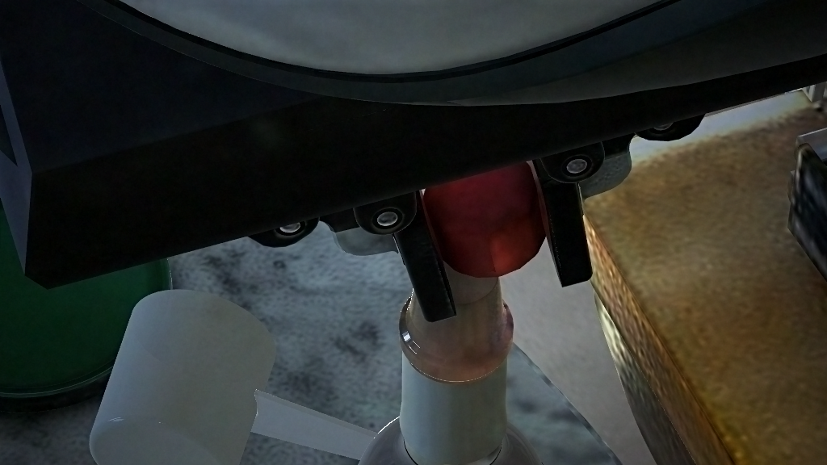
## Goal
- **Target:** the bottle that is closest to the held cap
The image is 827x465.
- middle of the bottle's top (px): (457,272)
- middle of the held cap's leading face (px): (490,230)
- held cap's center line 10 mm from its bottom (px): (483,202)
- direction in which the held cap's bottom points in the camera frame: [0.18, 0.59, 0.79]
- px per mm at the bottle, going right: 4.6
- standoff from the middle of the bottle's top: 18.0 mm
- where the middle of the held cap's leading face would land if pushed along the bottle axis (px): (487,284)
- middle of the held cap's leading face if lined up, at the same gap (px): (459,218)
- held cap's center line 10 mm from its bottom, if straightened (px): (492,199)
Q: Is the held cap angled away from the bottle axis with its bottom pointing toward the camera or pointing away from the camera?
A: away
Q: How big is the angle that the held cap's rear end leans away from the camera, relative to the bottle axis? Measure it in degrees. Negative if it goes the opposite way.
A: -4
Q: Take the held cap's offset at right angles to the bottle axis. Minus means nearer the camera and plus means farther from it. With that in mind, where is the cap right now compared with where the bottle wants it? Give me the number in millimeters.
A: -3.0 mm
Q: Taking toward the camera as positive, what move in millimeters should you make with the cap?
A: -3.0 mm
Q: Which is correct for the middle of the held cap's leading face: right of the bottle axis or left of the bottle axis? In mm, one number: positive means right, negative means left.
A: 6.7
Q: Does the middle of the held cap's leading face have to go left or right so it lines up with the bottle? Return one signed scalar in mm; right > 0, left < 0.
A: -6.7
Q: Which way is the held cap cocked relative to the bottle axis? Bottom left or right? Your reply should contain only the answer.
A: right
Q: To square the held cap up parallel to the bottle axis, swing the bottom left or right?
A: left
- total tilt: 12°
